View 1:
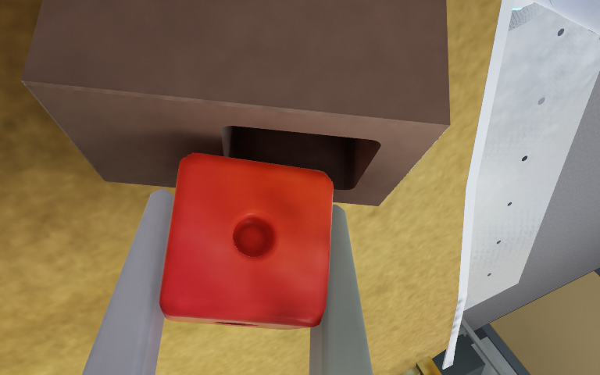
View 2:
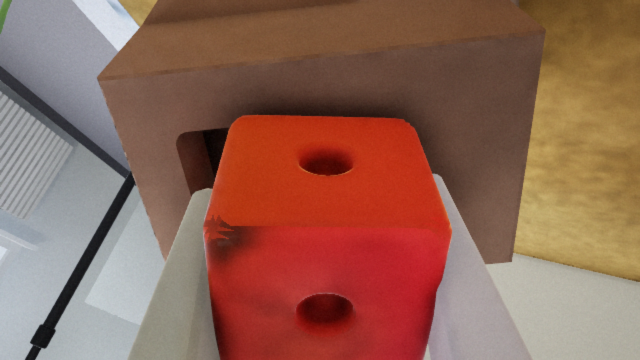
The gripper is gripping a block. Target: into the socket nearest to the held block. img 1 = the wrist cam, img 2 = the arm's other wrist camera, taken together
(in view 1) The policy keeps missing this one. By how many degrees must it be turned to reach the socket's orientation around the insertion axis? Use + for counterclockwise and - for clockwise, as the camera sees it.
8°
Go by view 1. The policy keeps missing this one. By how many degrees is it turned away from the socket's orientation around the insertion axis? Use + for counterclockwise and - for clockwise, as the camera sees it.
-8°
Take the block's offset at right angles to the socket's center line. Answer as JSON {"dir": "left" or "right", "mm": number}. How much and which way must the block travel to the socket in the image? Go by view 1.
{"dir": "right", "mm": 10.5}
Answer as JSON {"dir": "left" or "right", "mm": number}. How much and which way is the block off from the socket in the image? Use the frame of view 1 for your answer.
{"dir": "left", "mm": 10.5}
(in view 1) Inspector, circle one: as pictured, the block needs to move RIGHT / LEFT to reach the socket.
Right
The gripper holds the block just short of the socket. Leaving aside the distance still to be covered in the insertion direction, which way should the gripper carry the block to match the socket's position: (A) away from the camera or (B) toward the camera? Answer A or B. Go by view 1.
B
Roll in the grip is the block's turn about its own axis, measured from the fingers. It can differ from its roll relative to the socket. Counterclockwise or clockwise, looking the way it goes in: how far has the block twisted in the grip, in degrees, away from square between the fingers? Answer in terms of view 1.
clockwise, 6 degrees
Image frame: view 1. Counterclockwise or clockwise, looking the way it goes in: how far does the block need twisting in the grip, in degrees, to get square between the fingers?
counterclockwise, 6 degrees
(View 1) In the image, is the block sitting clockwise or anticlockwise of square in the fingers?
clockwise
